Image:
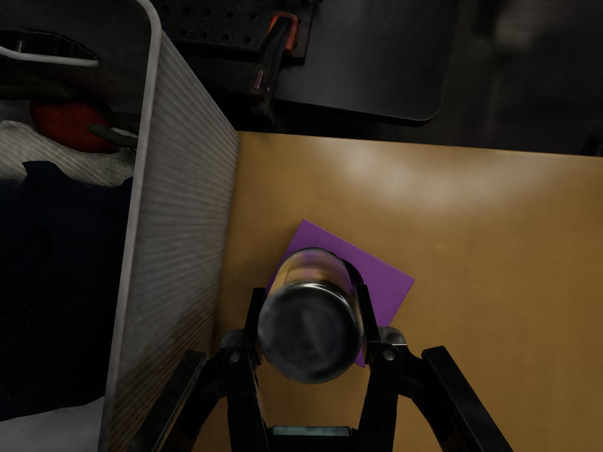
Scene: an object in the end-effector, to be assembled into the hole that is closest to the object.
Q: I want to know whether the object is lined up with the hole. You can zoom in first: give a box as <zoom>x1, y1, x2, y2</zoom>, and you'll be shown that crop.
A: <zoom>220, 170, 420, 370</zoom>
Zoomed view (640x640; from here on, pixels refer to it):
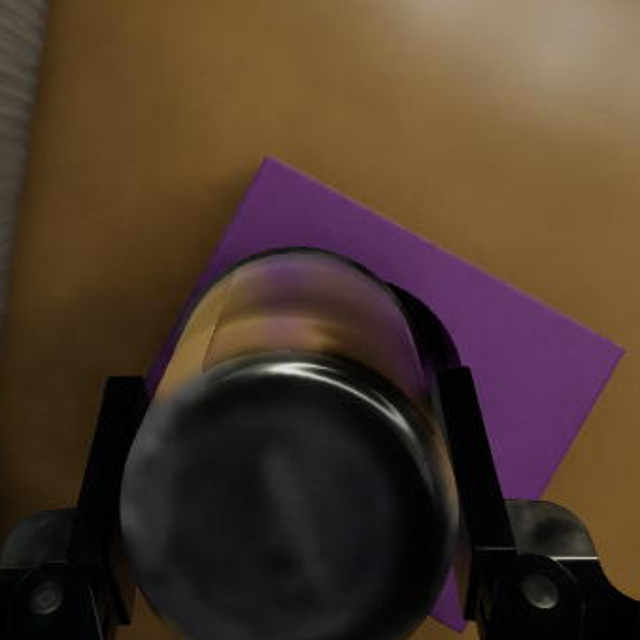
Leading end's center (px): [297, 370]
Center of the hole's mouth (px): [348, 389]
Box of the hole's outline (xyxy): [234, 275, 464, 502]
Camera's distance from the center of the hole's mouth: 23.6 cm
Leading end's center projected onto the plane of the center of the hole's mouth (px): [299, 351]
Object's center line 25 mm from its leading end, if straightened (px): [293, 398]

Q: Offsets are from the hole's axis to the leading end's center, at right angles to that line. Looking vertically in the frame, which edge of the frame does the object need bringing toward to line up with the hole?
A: The bottom edge

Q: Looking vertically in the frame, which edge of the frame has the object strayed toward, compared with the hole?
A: The top edge

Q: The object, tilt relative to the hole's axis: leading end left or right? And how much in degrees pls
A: 1.2° left
